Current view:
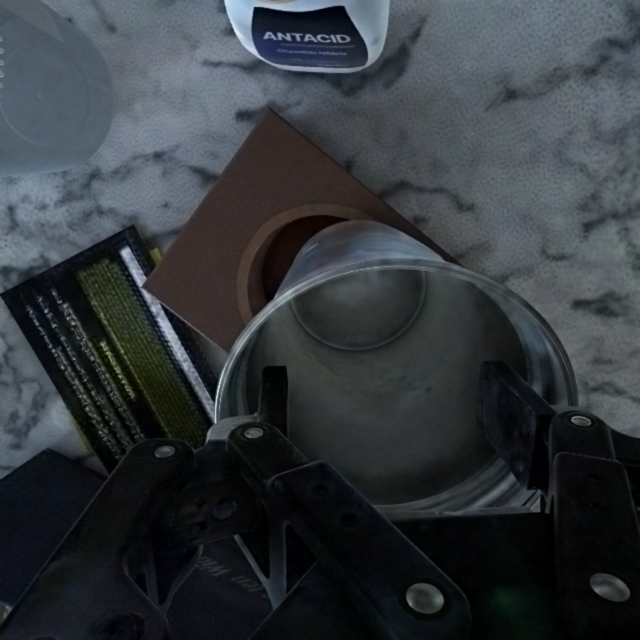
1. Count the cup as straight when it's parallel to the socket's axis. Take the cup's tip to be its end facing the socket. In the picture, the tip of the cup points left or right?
left

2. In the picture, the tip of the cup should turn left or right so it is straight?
right

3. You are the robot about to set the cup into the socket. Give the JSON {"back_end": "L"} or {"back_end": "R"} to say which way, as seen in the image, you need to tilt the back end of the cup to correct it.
{"back_end": "L"}

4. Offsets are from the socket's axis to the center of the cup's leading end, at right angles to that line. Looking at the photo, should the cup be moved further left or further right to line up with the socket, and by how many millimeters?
Further left, 17.6 mm

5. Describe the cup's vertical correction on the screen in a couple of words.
Move it down

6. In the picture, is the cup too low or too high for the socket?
It's too high in the picture.

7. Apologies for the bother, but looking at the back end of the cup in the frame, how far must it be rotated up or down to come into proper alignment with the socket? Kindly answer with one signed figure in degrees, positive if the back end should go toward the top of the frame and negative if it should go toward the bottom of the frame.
+9°

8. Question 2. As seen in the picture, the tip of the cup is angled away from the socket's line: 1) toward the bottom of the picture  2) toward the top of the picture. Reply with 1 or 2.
2
